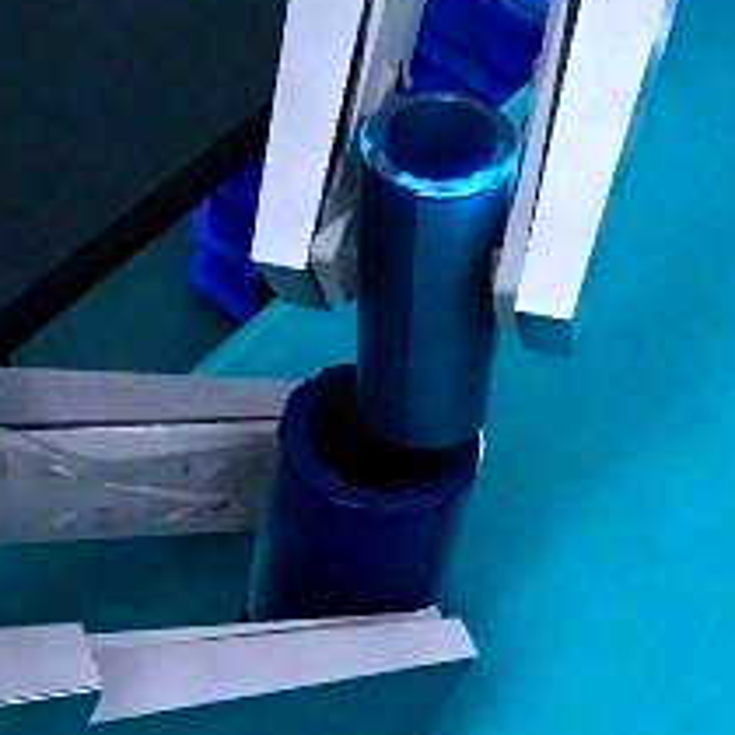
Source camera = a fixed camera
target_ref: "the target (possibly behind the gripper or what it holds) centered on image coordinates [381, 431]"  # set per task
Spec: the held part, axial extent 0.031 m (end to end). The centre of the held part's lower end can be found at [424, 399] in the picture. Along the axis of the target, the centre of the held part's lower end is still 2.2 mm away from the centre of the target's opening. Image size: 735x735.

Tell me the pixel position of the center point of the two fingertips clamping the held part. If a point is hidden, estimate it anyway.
[420, 300]
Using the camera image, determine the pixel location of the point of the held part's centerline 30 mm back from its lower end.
[439, 149]
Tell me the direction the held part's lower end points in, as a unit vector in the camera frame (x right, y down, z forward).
[0.02, 0.58, 0.81]
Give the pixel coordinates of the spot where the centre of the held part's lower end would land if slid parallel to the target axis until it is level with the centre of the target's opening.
[421, 415]
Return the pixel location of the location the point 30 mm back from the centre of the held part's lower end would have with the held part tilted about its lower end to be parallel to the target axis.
[482, 147]
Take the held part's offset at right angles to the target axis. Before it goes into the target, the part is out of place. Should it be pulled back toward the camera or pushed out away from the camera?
Pulled back
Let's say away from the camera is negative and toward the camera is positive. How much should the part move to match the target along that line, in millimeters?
+3 mm
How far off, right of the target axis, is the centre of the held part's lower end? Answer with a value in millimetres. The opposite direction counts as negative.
3
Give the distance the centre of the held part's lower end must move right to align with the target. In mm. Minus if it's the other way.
-3
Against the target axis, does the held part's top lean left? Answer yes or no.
Yes
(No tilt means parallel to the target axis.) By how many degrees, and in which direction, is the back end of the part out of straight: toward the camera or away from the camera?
2°, toward the camera
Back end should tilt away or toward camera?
away
